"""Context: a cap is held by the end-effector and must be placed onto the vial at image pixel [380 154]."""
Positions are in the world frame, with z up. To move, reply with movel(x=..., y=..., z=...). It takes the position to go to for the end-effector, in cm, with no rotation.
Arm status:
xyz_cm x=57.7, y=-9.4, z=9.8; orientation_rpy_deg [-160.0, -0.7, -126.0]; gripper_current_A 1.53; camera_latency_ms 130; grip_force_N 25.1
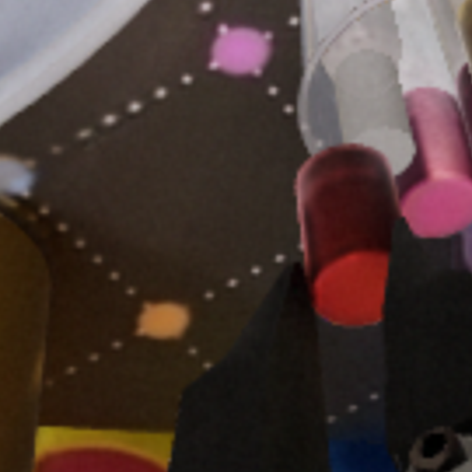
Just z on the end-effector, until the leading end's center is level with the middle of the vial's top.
movel(x=57.7, y=-9.4, z=9.2)
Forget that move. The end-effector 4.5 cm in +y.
movel(x=57.7, y=-4.9, z=9.8)
